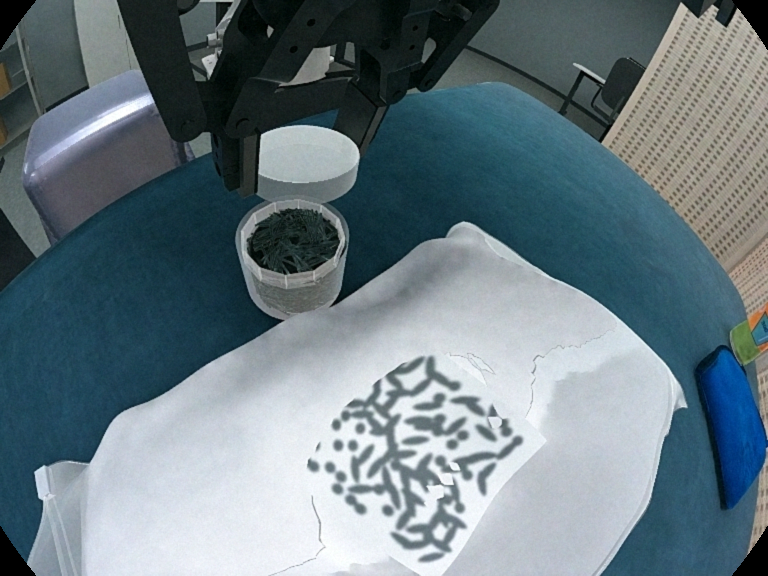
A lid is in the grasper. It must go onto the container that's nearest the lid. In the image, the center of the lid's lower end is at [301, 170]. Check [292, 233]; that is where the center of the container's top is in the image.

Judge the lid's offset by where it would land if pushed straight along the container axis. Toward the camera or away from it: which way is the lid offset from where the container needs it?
Away

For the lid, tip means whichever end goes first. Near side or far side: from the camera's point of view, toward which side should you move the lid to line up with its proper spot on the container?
Near side

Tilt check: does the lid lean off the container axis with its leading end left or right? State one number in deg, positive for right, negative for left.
0

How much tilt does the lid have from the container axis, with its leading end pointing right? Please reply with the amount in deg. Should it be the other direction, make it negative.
0

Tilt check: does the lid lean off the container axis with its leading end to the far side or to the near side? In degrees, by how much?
1° to the near side

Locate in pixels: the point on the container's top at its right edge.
[344, 232]

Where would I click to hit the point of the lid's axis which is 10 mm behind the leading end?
[302, 153]

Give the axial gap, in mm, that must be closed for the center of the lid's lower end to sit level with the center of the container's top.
12.8 mm

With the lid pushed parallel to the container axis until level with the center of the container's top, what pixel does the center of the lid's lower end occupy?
[301, 190]

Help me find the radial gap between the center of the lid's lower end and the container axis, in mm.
30.6

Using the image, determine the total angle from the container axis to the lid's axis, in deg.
1
